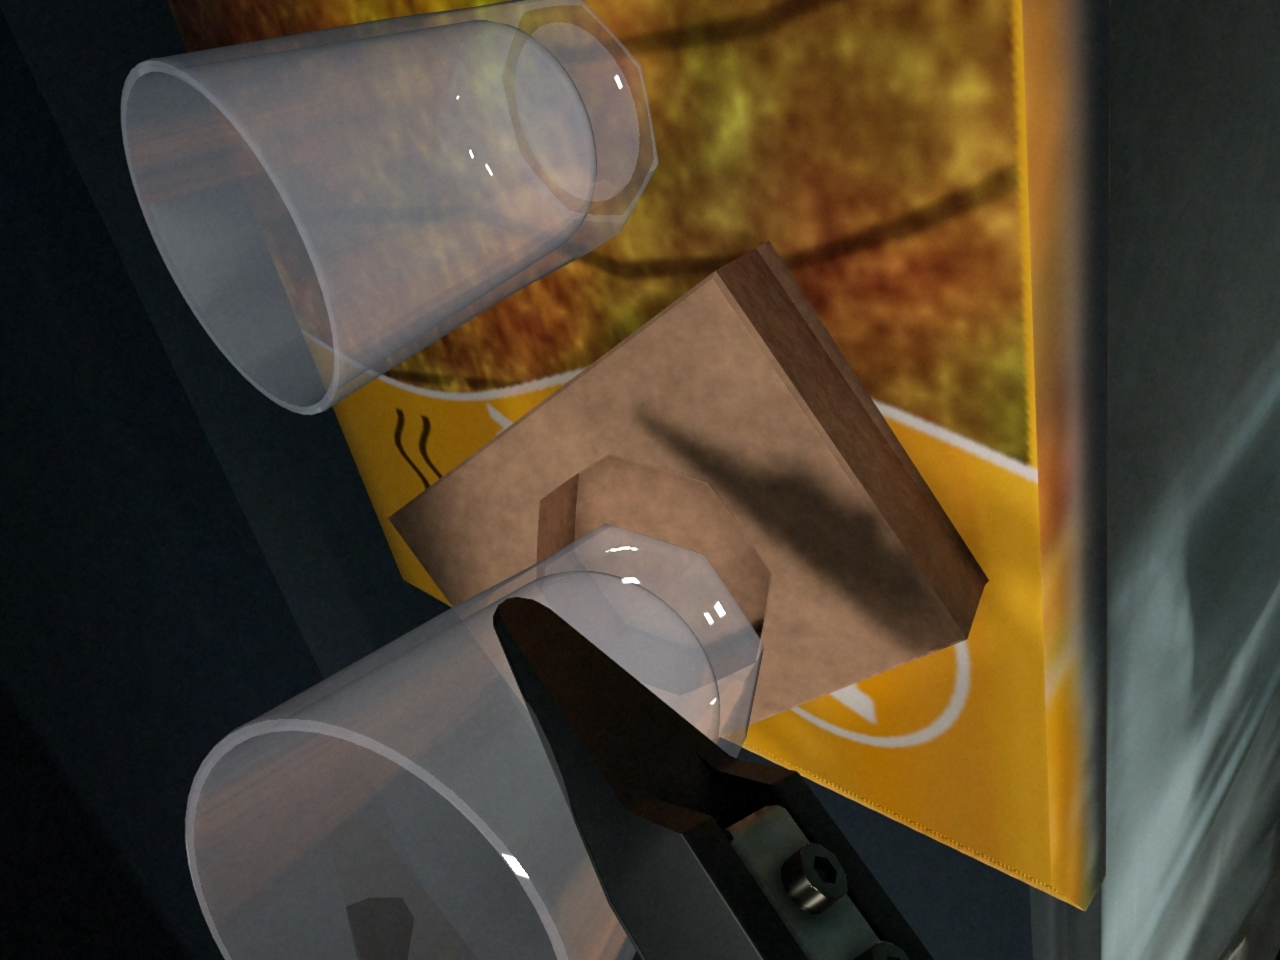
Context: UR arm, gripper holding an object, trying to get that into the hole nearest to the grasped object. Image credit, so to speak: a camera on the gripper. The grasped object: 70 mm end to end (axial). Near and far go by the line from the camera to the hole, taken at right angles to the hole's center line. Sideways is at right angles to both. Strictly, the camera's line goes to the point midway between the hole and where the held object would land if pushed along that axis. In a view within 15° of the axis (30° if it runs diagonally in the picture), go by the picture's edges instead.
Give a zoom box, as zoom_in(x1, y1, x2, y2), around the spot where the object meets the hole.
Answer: zoom_in(170, 220, 910, 960)
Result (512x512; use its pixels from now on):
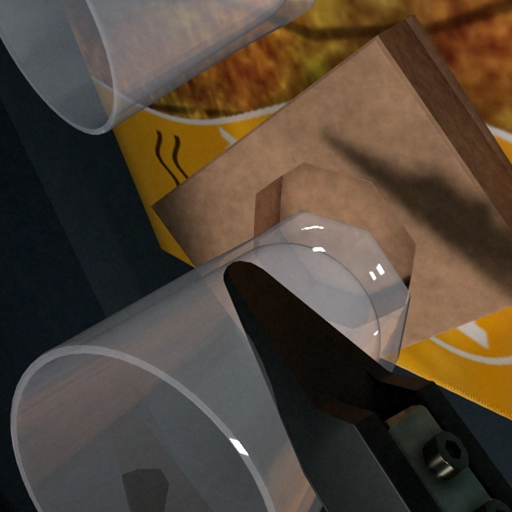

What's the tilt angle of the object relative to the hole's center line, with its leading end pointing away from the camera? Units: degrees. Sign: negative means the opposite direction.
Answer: 4

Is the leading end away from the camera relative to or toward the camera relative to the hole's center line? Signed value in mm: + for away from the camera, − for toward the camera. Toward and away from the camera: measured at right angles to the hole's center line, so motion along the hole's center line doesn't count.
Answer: 0

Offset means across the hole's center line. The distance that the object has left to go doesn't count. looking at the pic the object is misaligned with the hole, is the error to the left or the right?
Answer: to the right

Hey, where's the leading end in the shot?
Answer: (328, 292)

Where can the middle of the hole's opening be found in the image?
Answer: (329, 248)

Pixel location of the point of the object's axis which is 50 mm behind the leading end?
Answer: (208, 418)

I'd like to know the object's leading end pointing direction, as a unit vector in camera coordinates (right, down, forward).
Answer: [0.42, -0.30, 0.85]

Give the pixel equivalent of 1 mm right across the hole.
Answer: 4.0

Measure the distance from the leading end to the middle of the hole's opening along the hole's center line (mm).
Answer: 12 mm

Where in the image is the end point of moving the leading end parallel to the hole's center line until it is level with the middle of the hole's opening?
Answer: (348, 268)

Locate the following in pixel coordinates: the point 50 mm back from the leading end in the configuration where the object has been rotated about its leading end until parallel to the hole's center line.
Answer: (207, 435)
